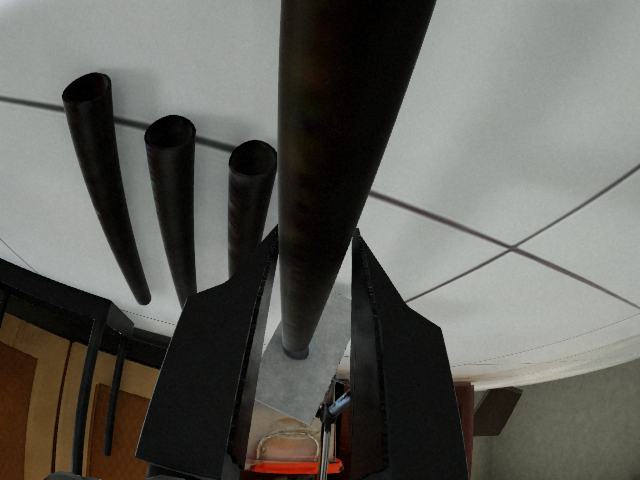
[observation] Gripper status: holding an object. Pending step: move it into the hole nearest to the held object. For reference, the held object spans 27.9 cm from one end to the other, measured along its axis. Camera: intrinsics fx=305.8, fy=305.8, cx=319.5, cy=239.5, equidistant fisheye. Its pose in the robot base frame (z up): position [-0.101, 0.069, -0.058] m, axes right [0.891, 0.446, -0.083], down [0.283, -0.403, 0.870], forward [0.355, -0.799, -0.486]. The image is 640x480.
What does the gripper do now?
Tilt the object's rear end 3 degrees right, pivoting on its leading end. Shift the object 2.2 mm right and 2.6 mm down in the image. Then slide it straight in.
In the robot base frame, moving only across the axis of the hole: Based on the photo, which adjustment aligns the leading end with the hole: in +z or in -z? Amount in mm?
2.4 mm +z
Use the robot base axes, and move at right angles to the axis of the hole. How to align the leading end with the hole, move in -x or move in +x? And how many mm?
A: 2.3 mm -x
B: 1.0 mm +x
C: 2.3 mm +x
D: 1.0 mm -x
C
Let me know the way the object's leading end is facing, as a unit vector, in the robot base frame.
[0.35, -0.94, 0.01]
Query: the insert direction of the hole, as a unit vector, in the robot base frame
[0.29, -0.96, 0.00]
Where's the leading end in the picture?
[296, 339]
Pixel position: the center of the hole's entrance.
[298, 344]
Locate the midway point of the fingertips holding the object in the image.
[318, 226]
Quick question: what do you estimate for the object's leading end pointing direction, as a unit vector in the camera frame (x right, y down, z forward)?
[-0.10, 0.49, 0.87]
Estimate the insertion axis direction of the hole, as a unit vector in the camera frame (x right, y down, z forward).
[-0.16, 0.47, 0.87]
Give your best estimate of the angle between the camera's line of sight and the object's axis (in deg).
11
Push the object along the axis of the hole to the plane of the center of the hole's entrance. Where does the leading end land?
[295, 340]
